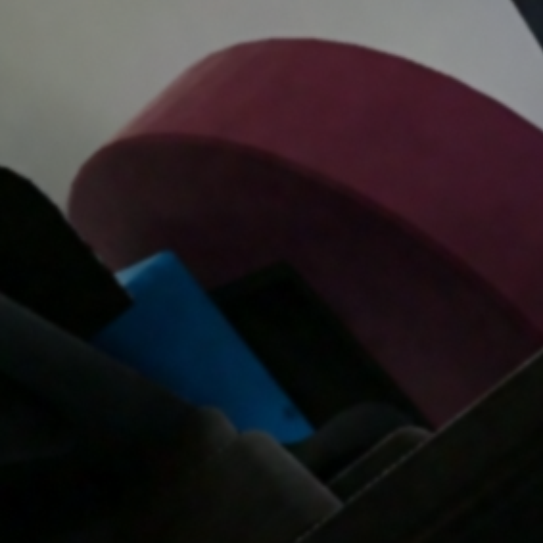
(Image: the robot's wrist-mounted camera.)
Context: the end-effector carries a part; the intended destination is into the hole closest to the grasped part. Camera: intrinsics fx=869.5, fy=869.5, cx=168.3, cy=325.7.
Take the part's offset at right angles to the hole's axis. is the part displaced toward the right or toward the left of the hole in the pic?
toward the left
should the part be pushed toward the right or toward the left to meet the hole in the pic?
toward the right
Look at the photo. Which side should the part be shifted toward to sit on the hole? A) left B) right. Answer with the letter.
B
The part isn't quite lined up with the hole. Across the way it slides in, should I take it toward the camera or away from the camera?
away
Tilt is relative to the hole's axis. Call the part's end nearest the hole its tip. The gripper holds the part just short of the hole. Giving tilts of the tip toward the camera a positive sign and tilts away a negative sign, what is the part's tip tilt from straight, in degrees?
+7°
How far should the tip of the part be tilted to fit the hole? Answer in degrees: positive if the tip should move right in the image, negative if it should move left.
-7°
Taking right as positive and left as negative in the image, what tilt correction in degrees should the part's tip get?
-7°
